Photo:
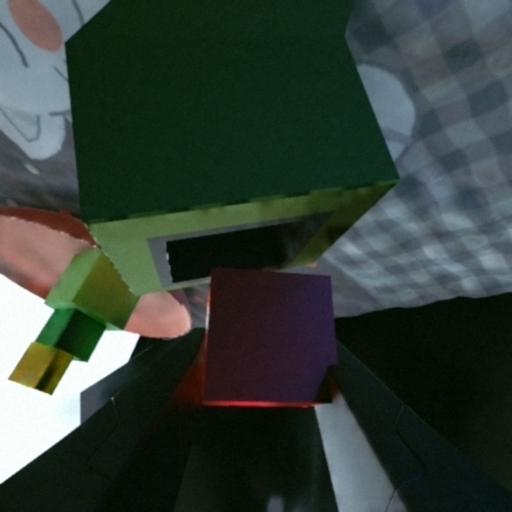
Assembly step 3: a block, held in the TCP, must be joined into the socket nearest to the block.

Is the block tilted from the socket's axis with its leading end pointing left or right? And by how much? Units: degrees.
Right, 13°
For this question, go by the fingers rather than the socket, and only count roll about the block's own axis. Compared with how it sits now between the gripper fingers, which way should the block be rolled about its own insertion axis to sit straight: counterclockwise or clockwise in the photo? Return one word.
counterclockwise
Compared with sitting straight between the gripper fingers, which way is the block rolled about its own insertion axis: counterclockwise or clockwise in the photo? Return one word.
clockwise
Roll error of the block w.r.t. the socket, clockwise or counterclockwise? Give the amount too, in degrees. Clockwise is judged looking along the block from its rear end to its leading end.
0°
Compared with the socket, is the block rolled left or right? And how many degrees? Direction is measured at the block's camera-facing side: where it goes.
0°
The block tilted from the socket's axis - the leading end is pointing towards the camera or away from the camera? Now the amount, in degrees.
Away, 8°
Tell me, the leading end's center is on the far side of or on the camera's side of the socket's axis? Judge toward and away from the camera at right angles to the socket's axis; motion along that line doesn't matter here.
Far side
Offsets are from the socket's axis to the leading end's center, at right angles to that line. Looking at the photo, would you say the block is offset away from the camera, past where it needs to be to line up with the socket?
Yes
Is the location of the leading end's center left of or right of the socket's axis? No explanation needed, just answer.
Right
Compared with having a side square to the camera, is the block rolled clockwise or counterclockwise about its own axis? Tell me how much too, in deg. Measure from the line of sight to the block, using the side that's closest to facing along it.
Clockwise, 10°
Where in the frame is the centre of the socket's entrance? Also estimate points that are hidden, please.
[235, 255]
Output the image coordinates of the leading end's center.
[262, 290]
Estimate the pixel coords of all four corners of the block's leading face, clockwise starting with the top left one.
[211, 266], [330, 275], [298, 307], [207, 302]
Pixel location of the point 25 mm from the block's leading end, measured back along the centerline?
[261, 383]
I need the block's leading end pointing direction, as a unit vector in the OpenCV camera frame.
[0.01, -0.91, 0.41]
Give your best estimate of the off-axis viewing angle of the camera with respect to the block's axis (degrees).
71°
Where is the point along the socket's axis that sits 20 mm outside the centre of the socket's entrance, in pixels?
[253, 335]
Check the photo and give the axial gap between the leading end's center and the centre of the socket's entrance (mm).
7.3 mm
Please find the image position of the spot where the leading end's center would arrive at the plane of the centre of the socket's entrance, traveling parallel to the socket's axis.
[256, 266]
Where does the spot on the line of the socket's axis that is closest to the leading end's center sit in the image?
[242, 283]
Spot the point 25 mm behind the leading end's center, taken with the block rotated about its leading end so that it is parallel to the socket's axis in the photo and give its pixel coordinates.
[284, 381]
